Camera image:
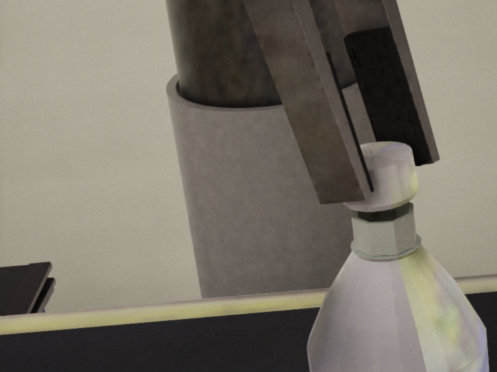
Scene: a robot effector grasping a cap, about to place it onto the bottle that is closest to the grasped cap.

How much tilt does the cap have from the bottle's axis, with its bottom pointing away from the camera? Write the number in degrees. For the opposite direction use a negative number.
-1

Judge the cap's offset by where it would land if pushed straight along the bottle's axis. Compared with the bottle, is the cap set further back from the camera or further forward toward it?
Further back

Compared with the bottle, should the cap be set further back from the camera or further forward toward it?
Further forward
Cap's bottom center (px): (379, 197)
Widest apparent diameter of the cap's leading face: 77 px
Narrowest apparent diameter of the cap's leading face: 29 px
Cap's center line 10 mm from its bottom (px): (375, 171)
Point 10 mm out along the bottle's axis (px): (379, 185)
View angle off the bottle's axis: 66°
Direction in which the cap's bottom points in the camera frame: [0.18, 0.92, 0.35]
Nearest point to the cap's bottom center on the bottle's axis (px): (381, 201)
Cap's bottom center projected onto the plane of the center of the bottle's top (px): (380, 205)
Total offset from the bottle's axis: 4 mm
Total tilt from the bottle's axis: 3°
